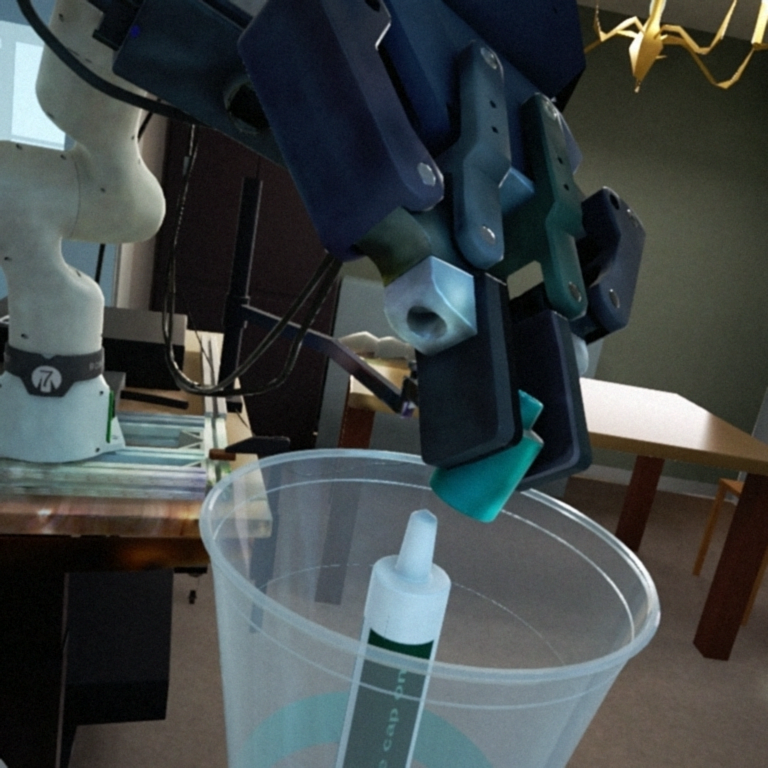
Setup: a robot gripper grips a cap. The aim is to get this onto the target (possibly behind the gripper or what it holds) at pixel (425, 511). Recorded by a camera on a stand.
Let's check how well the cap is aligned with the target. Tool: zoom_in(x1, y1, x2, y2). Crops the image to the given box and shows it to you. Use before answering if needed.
zoom_in(400, 450, 530, 580)
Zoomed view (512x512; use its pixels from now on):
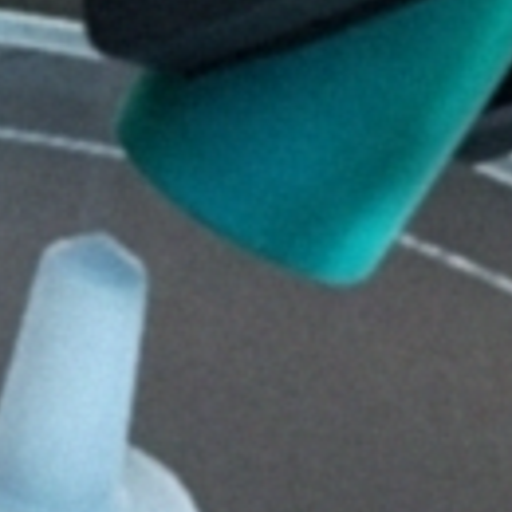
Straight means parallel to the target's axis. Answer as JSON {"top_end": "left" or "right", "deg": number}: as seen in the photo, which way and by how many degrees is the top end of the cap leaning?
{"top_end": "right", "deg": 18}
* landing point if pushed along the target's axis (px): (220, 270)
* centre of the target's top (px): (99, 242)
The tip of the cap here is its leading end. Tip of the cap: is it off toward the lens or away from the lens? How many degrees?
Toward the lens, 5°
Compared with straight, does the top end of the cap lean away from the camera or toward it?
away
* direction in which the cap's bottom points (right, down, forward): [-0.48, 0.86, 0.17]
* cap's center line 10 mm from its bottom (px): (326, 48)
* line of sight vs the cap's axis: 75°
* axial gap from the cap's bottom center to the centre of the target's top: 4.3 mm
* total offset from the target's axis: 6.9 mm
